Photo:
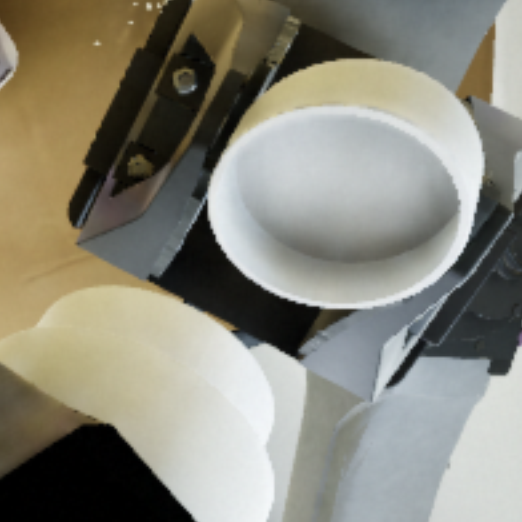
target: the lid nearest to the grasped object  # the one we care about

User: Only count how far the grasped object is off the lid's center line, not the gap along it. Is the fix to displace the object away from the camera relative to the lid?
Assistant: No
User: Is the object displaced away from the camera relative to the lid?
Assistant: Yes
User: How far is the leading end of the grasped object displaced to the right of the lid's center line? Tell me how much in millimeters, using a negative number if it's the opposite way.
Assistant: -12.0
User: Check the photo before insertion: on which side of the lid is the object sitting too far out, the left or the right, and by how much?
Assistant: The left, 12.0 mm
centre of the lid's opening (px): (327, 219)
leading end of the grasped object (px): (146, 386)
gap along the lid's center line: 35.4 mm
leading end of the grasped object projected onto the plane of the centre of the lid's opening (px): (240, 198)
